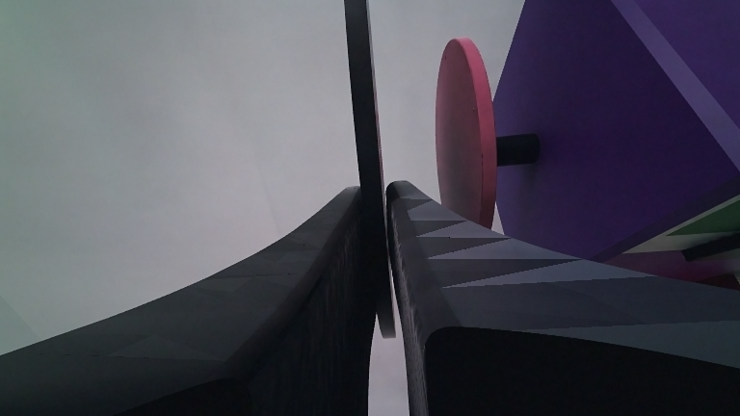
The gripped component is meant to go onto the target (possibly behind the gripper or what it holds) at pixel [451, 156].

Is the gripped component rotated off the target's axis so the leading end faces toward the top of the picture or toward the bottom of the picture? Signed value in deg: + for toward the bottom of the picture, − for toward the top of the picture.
0
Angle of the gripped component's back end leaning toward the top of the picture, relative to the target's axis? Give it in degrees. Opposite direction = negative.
0
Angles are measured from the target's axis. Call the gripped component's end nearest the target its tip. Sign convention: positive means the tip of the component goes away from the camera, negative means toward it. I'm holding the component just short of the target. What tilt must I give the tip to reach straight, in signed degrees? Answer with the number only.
-2
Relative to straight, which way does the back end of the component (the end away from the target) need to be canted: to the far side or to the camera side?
Far side
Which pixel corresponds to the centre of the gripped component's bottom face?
(380, 149)
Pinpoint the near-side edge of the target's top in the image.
(482, 156)
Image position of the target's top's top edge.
(445, 44)
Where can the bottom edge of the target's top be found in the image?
(456, 254)
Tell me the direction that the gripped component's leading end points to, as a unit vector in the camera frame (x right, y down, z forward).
[0.99, -0.08, -0.06]
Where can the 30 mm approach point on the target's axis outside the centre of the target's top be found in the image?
(378, 163)
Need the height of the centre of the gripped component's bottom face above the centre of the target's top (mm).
29 mm
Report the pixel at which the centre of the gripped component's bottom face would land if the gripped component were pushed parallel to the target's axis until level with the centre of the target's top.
(447, 142)
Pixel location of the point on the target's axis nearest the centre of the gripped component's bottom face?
(381, 163)
